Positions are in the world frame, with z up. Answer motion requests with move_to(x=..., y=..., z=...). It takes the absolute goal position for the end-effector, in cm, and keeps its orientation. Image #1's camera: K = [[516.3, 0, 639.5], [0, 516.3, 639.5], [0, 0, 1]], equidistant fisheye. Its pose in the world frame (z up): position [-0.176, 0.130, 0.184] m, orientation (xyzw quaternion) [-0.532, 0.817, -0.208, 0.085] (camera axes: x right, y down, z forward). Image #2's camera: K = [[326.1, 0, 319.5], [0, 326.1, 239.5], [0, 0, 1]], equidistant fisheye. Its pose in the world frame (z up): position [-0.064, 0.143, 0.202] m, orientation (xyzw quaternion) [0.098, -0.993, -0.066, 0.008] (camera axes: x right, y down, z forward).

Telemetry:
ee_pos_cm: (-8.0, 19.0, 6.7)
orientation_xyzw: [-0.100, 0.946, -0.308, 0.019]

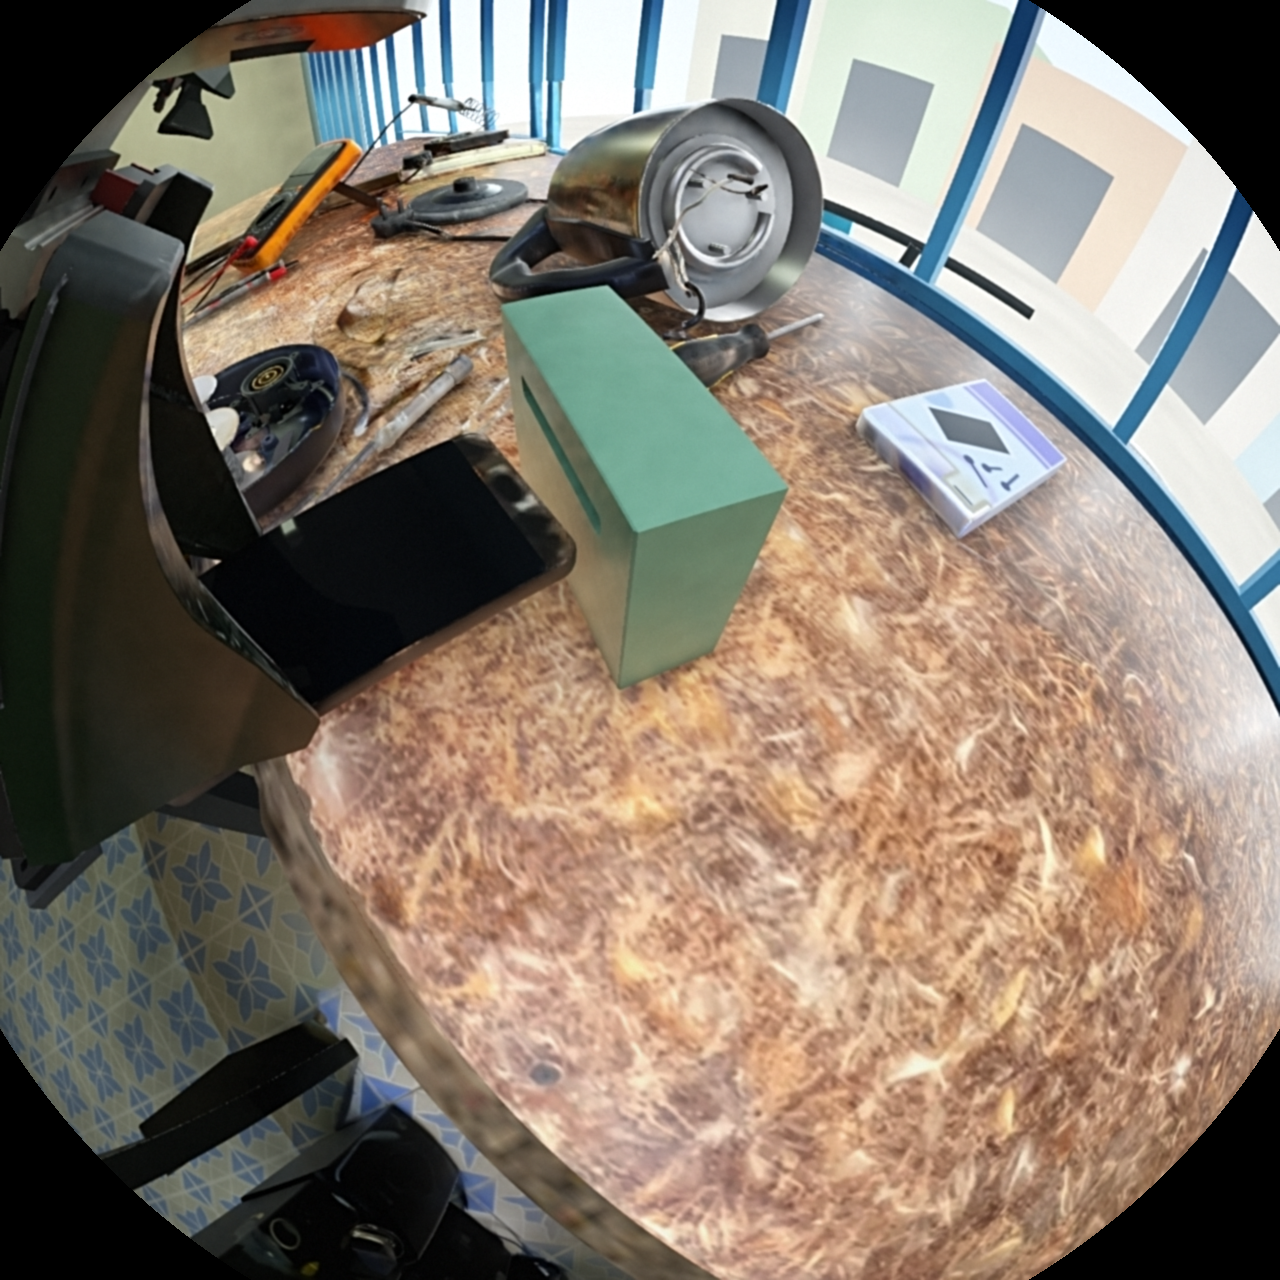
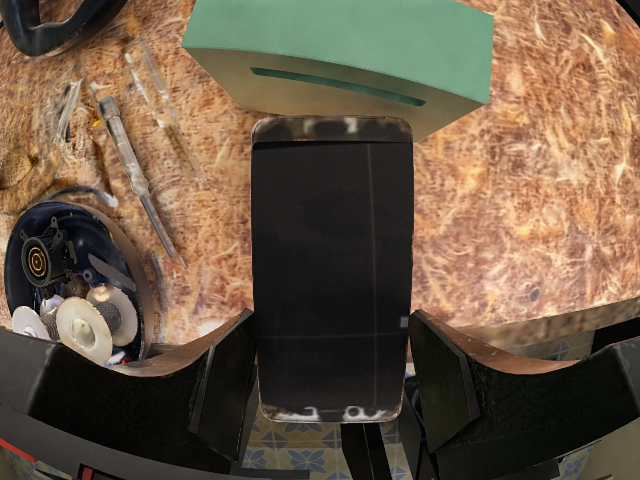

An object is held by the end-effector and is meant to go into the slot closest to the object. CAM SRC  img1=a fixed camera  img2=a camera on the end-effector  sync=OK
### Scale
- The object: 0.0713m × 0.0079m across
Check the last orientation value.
[-0.100, 0.946, -0.308, 0.019]
